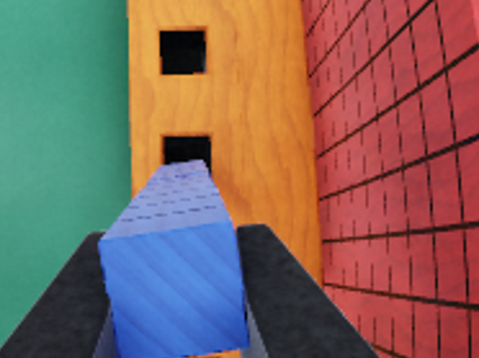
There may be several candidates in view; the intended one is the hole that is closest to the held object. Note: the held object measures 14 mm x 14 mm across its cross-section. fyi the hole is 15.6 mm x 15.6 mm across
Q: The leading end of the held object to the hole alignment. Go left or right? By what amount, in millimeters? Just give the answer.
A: right, 1 mm
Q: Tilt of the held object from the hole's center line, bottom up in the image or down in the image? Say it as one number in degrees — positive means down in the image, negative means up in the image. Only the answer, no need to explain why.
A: -11
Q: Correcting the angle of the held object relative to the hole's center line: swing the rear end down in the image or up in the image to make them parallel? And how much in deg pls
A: up, 11°
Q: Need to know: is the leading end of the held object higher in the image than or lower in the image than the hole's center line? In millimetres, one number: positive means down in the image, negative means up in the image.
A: 9
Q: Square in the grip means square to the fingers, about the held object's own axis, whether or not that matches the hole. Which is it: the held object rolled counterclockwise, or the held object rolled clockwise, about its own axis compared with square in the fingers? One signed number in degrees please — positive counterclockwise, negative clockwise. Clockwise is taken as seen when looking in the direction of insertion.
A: 6
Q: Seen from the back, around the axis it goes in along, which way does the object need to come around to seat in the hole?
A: Clockwise
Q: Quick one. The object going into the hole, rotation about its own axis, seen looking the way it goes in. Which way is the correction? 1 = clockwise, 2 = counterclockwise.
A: 1
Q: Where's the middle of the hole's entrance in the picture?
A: [187, 159]
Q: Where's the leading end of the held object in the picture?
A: [184, 184]
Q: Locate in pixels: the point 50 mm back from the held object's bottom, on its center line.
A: [183, 202]
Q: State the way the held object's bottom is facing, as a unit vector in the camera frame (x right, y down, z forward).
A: [0.03, 0.10, 0.99]
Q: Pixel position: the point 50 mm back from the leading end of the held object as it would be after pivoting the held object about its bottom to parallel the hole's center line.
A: [190, 163]
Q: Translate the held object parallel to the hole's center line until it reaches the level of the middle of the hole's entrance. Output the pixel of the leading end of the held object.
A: [184, 186]
